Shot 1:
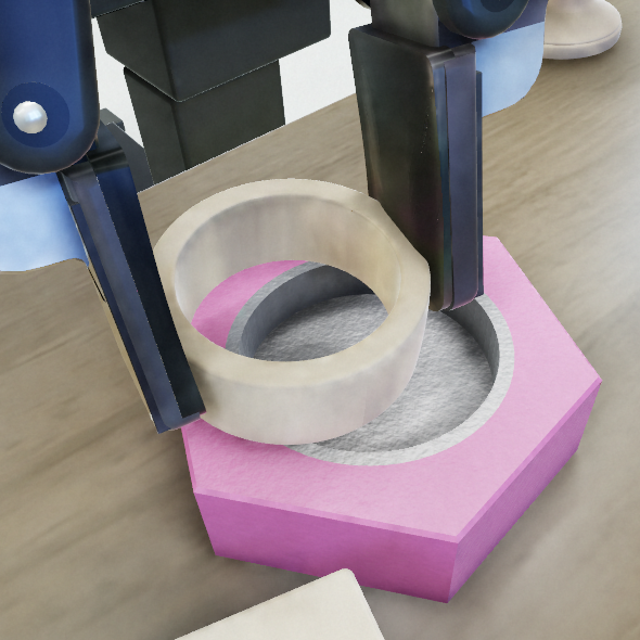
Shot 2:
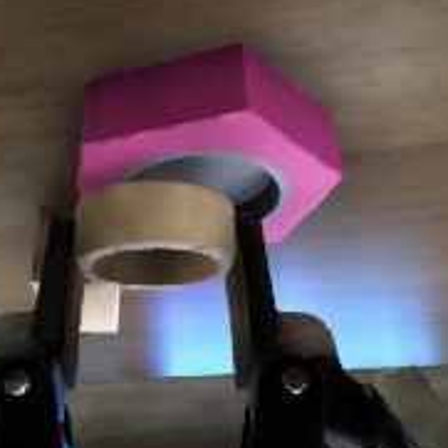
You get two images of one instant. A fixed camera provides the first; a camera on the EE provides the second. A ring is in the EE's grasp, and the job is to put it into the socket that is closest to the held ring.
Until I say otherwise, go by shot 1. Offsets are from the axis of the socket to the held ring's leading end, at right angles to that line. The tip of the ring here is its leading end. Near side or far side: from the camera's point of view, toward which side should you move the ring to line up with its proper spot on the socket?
Far side
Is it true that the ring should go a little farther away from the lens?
Yes
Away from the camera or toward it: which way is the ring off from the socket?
toward
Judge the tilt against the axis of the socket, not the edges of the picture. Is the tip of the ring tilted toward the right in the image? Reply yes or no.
no
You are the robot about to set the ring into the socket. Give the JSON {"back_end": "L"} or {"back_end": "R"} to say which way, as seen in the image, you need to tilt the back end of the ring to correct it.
{"back_end": "L"}
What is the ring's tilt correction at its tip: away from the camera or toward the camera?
The tip needs 5.1° toward the camera.
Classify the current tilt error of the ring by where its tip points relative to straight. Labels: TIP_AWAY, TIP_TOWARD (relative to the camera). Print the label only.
TIP_AWAY
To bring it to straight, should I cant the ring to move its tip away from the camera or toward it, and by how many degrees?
Tip toward the camera, 5.1°
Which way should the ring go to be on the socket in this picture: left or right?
right
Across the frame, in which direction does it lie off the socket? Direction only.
left
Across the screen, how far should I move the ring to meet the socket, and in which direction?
12 mm to the right
